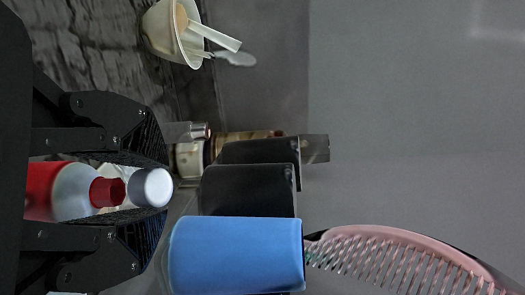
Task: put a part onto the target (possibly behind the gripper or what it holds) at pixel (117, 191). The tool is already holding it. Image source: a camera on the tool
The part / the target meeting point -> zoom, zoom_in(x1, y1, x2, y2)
zoom_in(80, 150, 180, 250)
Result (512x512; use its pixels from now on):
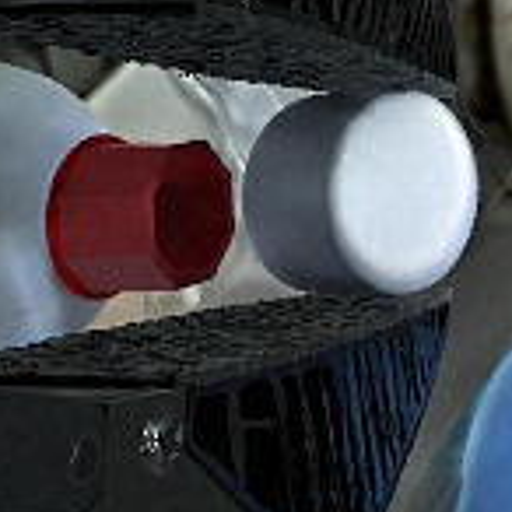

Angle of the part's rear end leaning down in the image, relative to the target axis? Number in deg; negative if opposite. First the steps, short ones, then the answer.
Leading end at [316, 193]
10 mm back along its center line: [381, 191]
If it were straight, that would be at [397, 190]
The difference has a component of 1.1 px down in the image
At about 8.83 px/mm, that's 1.1 / 8.83 = 0.1 mm
Its rear end leans asin(0.1 / 10) = 1° that way, so its leading end points up in the image
=> 1

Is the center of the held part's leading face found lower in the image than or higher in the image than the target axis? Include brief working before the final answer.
Leading end at [316, 193], target at [191, 213]
Gap along the axis ≈ 15.8 mm
Pushed straight on, it lands at [192, 198]
Its miss has a component of 14.9 px up in the image
Scale that way ≈ 8.59 px/mm
Offset = 14.9 / 8.59 = 1.7 mm
=> Higher

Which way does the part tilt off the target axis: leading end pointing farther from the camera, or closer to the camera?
Farther
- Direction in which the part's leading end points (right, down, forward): [-0.90, 0.07, 0.43]
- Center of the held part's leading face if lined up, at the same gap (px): [316, 208]
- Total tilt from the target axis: 17°
